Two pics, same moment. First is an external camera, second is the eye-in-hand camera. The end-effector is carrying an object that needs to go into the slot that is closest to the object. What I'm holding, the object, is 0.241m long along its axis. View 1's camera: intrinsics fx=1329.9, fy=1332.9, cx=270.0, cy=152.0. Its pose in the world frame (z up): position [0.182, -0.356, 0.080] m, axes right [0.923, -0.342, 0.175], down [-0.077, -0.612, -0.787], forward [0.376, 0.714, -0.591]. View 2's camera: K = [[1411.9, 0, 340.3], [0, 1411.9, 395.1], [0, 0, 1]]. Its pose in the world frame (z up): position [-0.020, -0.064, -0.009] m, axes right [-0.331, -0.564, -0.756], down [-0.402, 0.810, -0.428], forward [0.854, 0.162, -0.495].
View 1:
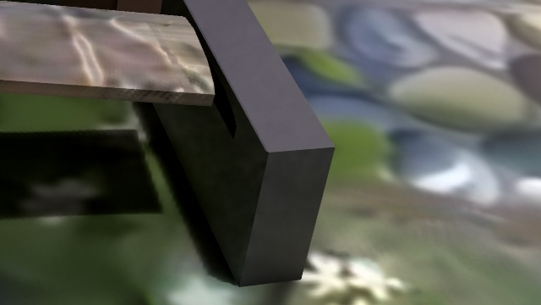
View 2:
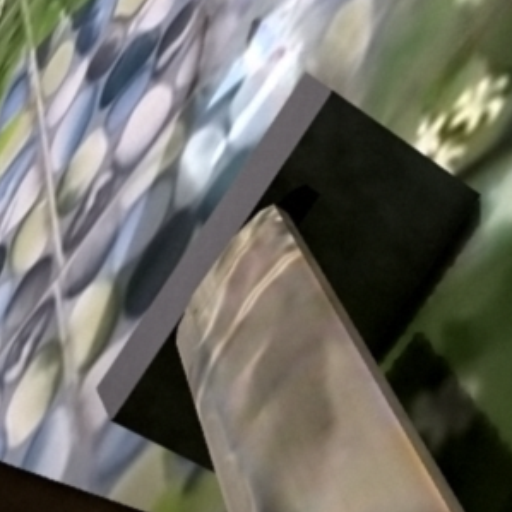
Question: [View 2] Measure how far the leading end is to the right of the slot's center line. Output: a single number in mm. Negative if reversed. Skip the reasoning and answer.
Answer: -10
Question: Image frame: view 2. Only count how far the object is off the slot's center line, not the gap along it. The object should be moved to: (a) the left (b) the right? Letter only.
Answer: b
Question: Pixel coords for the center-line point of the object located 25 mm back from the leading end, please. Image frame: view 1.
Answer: (125, 49)
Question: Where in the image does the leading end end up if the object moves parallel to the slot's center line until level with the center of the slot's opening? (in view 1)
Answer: (209, 54)
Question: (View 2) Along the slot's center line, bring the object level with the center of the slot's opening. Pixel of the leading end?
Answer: (221, 269)
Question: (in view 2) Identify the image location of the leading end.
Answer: (225, 274)
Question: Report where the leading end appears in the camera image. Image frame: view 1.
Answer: (197, 54)
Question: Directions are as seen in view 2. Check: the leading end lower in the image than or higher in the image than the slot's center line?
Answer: lower
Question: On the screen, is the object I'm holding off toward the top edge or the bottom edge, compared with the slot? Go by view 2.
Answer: bottom
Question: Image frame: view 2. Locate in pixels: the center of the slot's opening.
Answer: (257, 257)
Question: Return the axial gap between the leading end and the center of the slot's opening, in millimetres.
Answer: 4 mm
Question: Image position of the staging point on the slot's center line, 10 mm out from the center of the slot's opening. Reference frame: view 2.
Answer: (267, 269)
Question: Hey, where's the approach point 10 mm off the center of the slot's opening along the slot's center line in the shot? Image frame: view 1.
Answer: (184, 86)
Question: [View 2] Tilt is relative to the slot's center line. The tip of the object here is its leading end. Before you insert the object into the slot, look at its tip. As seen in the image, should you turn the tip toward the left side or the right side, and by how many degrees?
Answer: The left side, 7 degrees
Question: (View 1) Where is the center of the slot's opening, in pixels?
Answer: (213, 84)
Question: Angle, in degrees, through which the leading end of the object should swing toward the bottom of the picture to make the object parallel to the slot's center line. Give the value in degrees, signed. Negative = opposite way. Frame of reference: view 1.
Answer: -7
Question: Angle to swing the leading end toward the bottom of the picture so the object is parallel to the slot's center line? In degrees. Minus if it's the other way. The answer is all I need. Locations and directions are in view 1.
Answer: -7
